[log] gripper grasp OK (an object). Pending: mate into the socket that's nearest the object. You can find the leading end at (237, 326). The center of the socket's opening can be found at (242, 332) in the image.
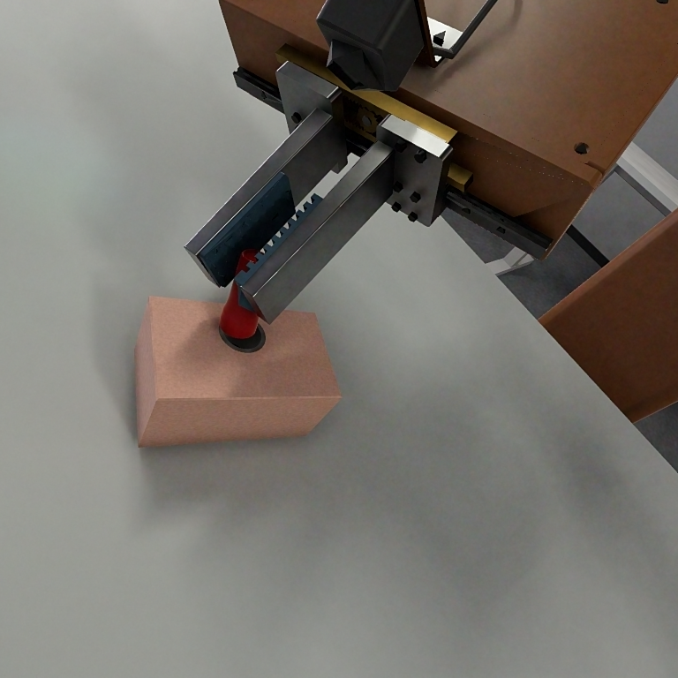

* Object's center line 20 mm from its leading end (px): (248, 285)
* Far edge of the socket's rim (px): (249, 320)
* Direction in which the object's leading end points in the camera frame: [-0.33, 0.74, 0.58]
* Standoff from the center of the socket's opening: 2.7 mm
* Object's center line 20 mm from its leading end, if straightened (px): (254, 293)
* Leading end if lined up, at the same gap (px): (245, 328)
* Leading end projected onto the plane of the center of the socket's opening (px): (235, 330)
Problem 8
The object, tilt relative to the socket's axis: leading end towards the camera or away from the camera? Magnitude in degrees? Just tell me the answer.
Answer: 8° towards
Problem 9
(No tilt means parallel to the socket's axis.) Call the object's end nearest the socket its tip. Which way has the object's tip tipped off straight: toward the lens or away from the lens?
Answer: Toward the lens, by 8°.
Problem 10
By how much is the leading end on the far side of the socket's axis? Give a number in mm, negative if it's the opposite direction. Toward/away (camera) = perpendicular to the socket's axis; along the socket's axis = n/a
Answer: -0.8
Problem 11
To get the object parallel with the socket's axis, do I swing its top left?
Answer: No
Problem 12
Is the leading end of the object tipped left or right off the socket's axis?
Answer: Right
